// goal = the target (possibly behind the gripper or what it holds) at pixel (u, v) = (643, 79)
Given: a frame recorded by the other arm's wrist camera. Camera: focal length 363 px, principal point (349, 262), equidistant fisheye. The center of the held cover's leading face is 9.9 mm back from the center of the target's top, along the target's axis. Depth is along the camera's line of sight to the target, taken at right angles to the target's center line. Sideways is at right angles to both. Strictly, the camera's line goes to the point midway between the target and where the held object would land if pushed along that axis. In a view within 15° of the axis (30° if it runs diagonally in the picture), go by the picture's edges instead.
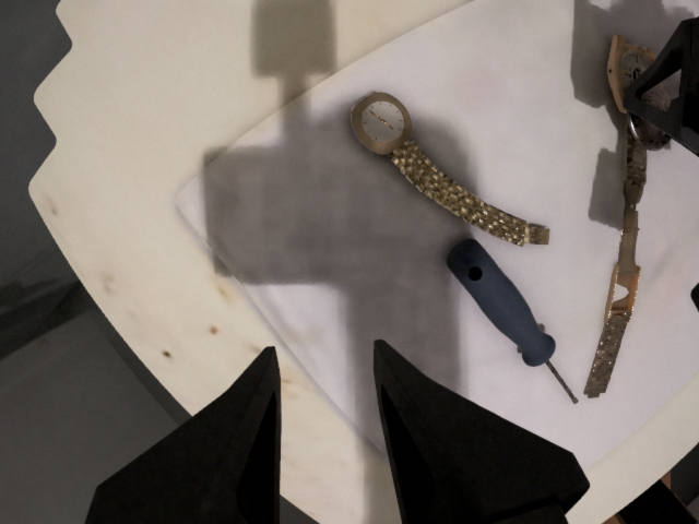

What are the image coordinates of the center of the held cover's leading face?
(651, 113)
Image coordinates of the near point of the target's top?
(621, 83)
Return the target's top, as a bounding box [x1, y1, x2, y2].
[618, 45, 664, 113]
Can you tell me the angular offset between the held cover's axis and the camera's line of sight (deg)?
46.3°
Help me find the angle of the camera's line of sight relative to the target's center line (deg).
49.0°
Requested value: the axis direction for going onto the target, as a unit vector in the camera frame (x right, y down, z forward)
[0.00, -0.21, 0.98]
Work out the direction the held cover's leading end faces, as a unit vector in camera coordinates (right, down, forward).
[0.01, -0.34, 0.94]
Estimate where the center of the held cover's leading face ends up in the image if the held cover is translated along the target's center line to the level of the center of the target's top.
(642, 114)
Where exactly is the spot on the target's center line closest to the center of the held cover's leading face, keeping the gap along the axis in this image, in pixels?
(652, 76)
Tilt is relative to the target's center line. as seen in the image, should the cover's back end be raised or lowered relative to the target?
it should be raised.
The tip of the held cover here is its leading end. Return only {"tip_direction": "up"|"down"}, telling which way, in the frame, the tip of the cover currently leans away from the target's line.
{"tip_direction": "up"}
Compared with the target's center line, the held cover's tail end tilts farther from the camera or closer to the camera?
Closer
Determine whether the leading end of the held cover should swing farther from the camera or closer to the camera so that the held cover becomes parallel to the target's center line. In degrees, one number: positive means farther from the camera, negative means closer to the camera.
-3.3
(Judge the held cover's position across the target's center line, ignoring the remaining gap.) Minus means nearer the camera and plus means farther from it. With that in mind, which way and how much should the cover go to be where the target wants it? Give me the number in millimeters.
+14 mm
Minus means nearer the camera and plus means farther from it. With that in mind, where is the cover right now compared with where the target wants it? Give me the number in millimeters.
-14 mm
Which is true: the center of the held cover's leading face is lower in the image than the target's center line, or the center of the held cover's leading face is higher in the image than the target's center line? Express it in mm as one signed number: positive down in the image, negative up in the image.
24
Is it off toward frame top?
No
